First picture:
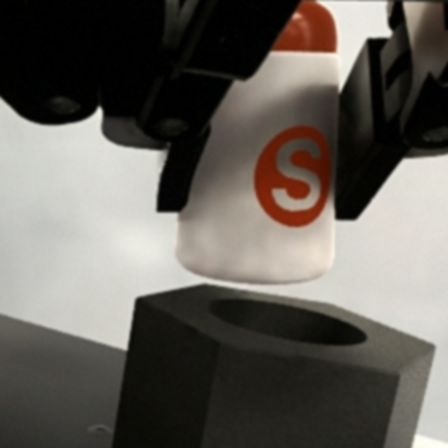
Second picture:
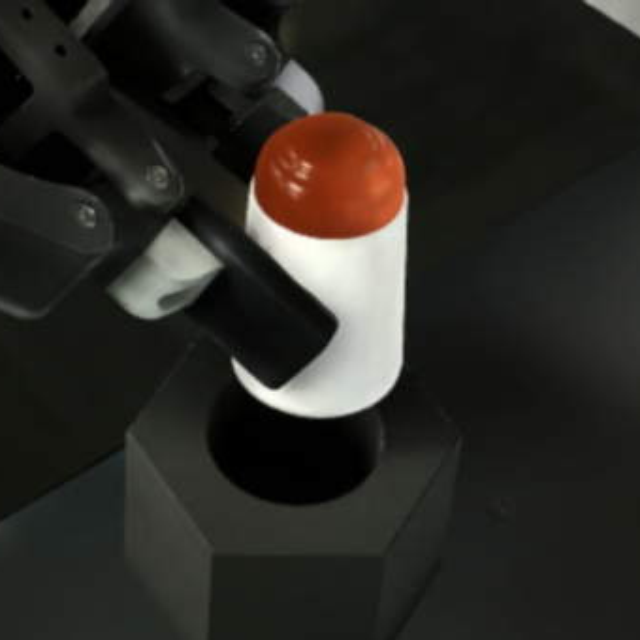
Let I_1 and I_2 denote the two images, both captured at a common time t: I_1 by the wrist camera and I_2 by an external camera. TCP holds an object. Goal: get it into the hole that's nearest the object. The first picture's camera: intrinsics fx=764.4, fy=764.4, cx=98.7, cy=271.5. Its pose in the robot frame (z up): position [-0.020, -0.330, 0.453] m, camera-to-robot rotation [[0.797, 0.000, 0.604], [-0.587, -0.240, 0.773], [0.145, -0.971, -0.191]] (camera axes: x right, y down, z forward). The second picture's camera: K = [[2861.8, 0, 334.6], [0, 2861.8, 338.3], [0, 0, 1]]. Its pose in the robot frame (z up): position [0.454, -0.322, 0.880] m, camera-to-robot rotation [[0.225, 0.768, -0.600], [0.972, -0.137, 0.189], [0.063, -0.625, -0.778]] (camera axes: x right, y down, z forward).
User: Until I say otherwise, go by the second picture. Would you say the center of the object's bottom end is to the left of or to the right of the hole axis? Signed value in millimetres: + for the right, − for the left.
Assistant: 3
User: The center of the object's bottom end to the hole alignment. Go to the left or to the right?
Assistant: left
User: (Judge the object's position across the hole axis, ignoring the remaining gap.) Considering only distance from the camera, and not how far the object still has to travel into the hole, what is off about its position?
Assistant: It is too far from the camera
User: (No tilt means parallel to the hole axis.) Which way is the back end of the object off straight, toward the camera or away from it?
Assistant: Away from the camera, by 8°.
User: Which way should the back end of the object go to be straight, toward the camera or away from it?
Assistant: Toward the camera, by 8°.
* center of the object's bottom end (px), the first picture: [251, 268]
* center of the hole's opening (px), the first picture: [284, 320]
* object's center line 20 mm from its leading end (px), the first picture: [257, 179]
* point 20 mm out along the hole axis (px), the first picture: [302, 233]
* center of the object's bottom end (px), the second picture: [315, 365]
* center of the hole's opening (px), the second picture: [294, 432]
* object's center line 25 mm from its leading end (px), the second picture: [322, 273]
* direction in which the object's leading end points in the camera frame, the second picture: [-0.06, 0.73, 0.68]
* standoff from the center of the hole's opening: 11 mm
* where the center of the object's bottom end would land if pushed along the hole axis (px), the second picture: [312, 397]
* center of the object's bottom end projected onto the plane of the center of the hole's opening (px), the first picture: [242, 314]
